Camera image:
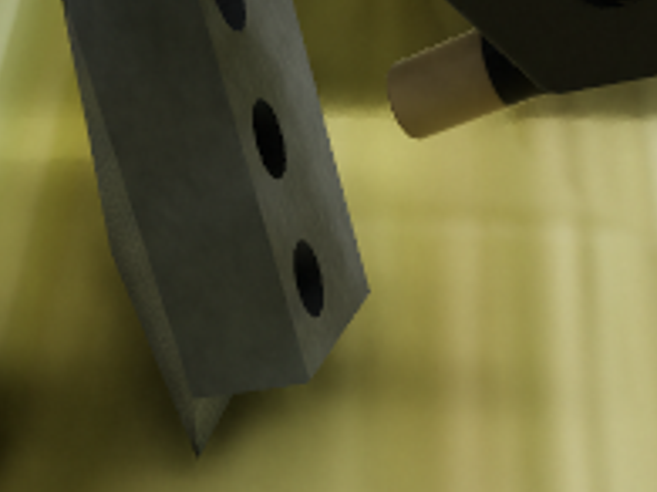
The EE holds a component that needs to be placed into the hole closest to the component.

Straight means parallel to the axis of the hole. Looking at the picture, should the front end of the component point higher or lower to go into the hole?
higher
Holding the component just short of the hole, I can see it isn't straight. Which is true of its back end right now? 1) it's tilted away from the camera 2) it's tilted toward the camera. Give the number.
2
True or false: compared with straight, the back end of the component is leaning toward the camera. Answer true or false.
true
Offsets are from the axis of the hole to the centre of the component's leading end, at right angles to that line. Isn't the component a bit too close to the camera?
Yes
